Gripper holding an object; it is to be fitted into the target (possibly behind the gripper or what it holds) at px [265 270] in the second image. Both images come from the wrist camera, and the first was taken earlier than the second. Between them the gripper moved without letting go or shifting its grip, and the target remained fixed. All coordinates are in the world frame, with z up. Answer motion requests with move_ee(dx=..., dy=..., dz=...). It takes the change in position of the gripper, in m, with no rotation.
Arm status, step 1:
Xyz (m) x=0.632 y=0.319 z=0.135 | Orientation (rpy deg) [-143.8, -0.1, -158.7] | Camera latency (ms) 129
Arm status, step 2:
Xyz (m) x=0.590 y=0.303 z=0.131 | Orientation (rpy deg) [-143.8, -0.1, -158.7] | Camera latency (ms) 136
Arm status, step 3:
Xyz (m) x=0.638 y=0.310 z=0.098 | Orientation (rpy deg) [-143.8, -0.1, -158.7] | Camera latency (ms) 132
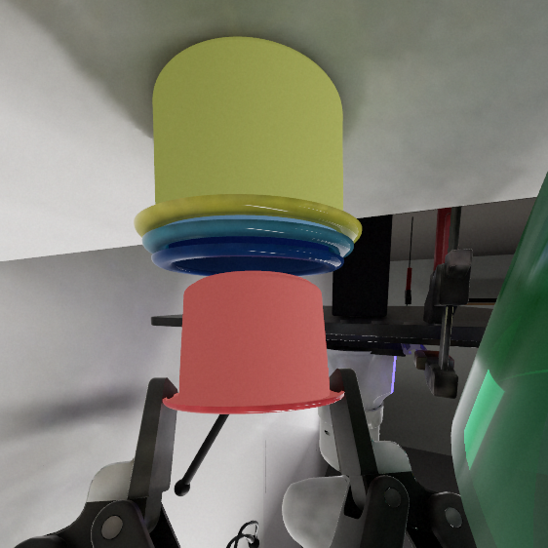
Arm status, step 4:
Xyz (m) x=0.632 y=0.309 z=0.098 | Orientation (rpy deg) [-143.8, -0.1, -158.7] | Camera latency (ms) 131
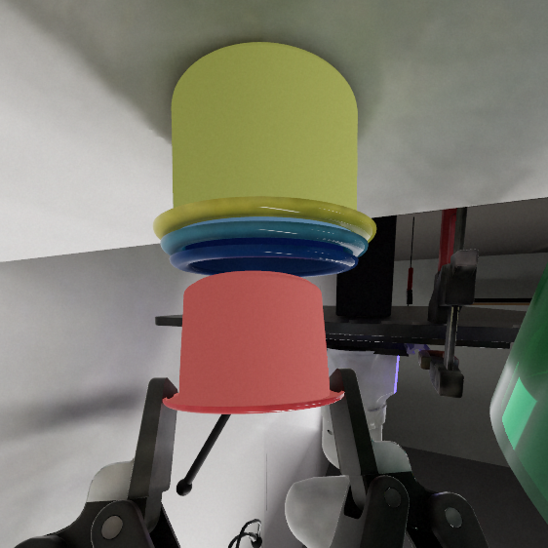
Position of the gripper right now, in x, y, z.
x=0.632 y=0.309 z=0.098
